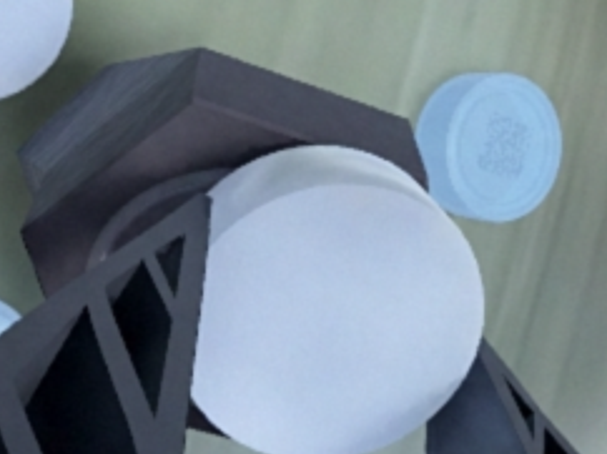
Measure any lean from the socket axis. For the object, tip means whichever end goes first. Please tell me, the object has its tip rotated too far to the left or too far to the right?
Too far to the left.
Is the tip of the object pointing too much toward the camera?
No
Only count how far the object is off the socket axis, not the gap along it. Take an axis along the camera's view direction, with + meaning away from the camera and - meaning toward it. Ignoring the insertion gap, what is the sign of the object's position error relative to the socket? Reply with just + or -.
-
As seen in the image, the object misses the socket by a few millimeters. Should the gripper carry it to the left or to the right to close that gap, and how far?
To the left, 8.5 mm
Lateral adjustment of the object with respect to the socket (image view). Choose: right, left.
Left
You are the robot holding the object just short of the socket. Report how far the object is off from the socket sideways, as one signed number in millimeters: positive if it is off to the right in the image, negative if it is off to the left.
+8.5 mm
